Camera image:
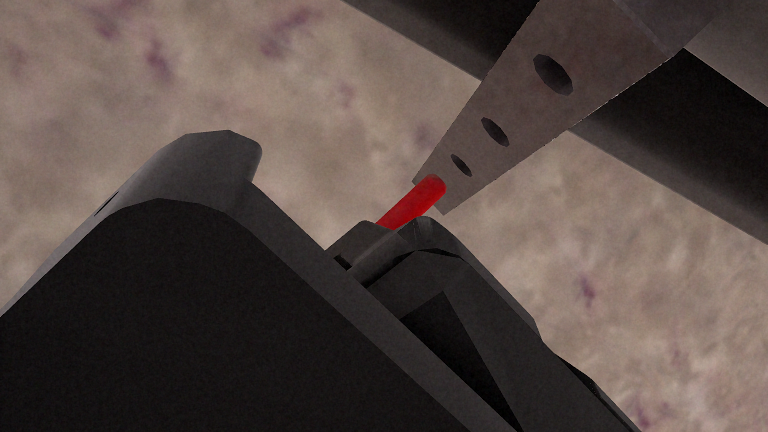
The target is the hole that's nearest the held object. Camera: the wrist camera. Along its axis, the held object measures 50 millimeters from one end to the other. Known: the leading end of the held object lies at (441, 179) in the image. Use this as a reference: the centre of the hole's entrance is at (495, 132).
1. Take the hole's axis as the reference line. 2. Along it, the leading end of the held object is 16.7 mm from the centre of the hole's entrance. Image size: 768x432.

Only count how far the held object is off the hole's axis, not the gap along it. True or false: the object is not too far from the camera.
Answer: False
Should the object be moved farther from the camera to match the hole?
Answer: No
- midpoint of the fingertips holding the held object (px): (358, 251)
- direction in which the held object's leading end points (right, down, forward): [0.73, -0.67, 0.15]
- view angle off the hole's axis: 71°
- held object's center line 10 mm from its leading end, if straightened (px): (410, 208)
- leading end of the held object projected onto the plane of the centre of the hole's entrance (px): (491, 133)
